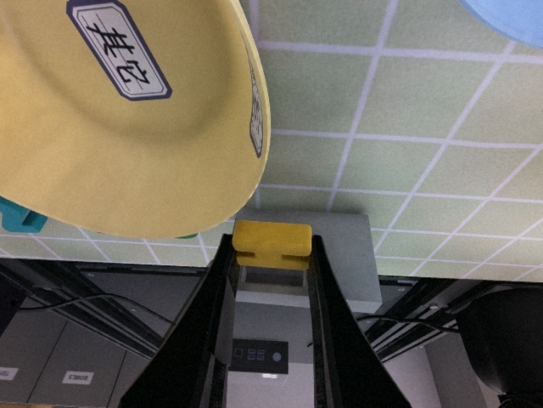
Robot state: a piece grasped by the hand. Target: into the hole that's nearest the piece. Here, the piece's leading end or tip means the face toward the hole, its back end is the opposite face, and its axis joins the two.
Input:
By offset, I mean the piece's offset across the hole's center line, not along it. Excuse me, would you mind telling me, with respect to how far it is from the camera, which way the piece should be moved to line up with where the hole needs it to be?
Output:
Farther from the camera

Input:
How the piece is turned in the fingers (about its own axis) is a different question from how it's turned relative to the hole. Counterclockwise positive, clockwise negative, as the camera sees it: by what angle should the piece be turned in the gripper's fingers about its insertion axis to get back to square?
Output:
4°
